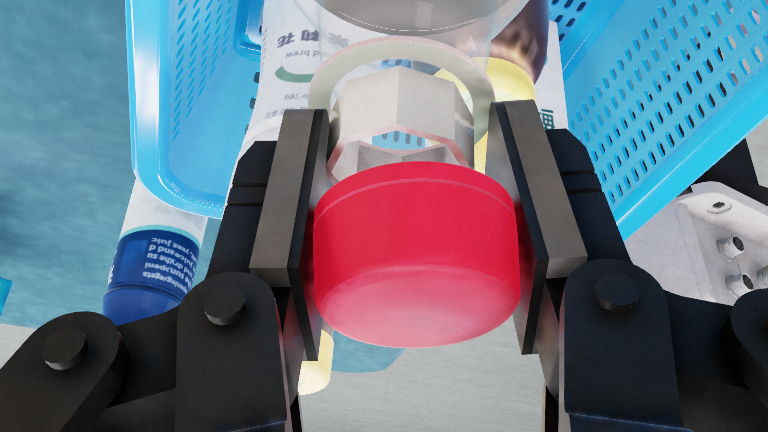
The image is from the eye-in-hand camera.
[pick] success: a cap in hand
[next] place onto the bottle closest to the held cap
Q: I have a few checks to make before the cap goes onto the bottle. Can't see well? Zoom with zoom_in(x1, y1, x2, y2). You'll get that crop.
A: zoom_in(240, 30, 600, 390)
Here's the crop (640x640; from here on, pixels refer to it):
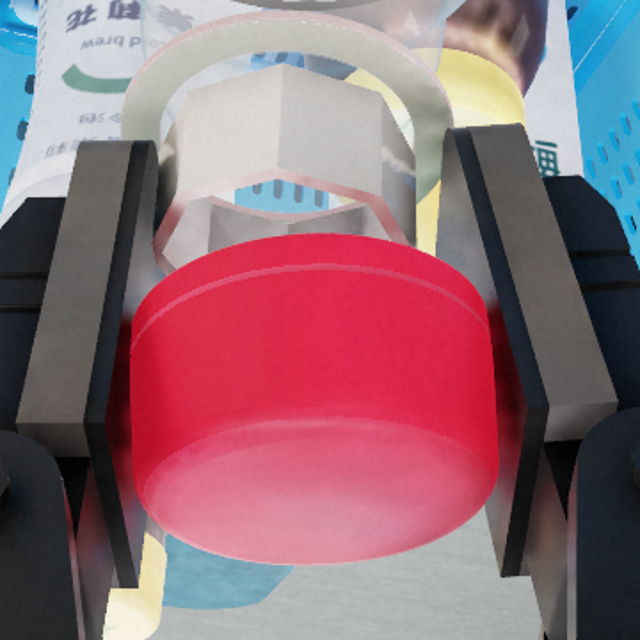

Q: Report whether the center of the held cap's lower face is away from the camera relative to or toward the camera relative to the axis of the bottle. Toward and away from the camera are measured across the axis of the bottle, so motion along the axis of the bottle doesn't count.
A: Toward

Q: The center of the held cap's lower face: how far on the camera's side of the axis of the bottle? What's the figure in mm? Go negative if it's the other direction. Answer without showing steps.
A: 3.5

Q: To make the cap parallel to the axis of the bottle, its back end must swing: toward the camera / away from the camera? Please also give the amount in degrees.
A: Toward, 1°

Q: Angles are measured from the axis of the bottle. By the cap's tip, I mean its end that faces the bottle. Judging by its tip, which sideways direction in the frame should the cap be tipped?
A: Right
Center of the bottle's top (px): (280, 255)
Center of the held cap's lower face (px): (308, 336)
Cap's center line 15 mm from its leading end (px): (316, 495)
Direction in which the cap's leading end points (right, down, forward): [-0.02, -0.85, 0.53]
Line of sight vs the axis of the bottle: 54°
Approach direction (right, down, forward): [0.05, -0.84, 0.54]
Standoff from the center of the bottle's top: 11.1 mm
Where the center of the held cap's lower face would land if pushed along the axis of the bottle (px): (312, 234)
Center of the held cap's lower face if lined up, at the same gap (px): (275, 356)
